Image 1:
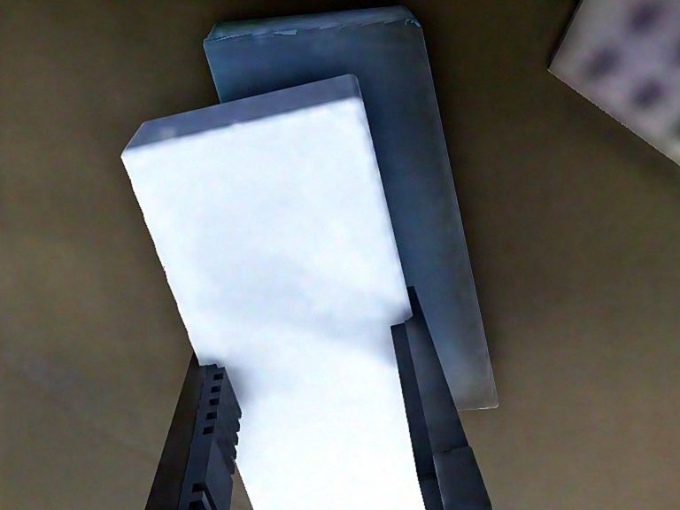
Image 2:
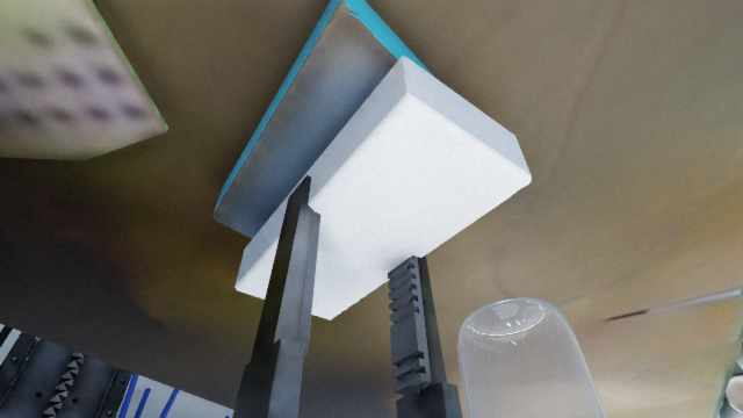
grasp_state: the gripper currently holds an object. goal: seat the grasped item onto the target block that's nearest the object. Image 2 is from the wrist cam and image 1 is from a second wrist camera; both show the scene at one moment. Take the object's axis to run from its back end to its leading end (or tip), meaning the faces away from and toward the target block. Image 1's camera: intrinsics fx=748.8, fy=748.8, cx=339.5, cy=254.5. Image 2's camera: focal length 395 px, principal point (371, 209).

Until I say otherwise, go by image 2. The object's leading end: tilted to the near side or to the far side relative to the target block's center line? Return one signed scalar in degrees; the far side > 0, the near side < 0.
-1
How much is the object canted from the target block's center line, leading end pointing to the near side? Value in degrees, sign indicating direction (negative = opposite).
1
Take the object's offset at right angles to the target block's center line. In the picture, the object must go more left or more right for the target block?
More left
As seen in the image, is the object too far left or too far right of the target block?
Too far right
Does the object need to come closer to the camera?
Yes.
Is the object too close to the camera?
No.
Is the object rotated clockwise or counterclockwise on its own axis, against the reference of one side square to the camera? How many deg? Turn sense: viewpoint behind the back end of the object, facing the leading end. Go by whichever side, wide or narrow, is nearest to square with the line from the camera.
Clockwise, 34°
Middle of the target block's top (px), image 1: (368, 249)
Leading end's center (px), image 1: (310, 318)
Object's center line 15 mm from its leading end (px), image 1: (310, 355)
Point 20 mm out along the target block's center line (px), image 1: (376, 291)
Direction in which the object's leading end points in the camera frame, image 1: [-0.04, -0.44, 0.90]
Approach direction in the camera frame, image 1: [-0.04, -0.46, 0.89]
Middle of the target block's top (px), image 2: (313, 171)
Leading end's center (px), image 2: (359, 203)
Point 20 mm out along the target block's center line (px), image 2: (308, 210)
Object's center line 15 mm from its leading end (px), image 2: (358, 235)
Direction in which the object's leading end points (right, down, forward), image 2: [-0.01, -0.75, 0.67]
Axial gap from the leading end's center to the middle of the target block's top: 13 mm
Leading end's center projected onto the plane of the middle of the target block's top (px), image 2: (359, 178)
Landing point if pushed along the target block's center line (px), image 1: (309, 290)
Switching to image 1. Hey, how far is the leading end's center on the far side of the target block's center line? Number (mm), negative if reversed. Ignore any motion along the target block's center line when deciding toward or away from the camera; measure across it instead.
10
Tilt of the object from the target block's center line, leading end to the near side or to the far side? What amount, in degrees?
Far side, 1°
